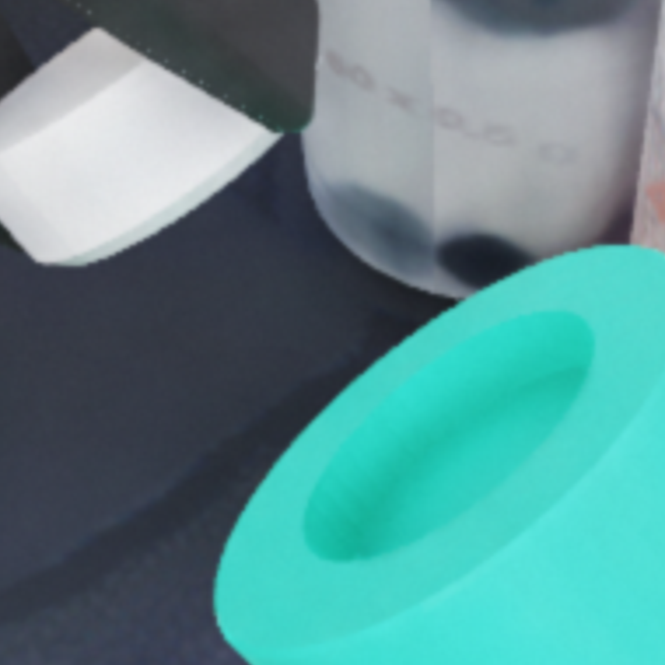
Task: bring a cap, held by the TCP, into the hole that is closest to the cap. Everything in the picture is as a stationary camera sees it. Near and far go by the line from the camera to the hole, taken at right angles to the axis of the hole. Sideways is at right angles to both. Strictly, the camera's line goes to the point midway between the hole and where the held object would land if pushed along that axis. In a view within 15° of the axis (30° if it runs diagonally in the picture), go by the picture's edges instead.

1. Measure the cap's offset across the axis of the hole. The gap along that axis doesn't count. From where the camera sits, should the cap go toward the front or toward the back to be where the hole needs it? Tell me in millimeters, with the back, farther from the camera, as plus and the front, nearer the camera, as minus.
-4 mm
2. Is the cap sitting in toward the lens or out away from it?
out
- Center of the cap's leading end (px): [189, 166]
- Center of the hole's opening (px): [447, 429]
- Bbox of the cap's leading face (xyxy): [46, 64, 330, 277]
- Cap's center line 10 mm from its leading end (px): [108, 66]
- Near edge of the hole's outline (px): [497, 486]
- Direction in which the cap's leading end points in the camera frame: [0.50, 0.76, 0.42]
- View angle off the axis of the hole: 66.9 deg
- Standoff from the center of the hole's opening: 30 mm
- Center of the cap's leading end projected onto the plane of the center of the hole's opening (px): [412, 432]
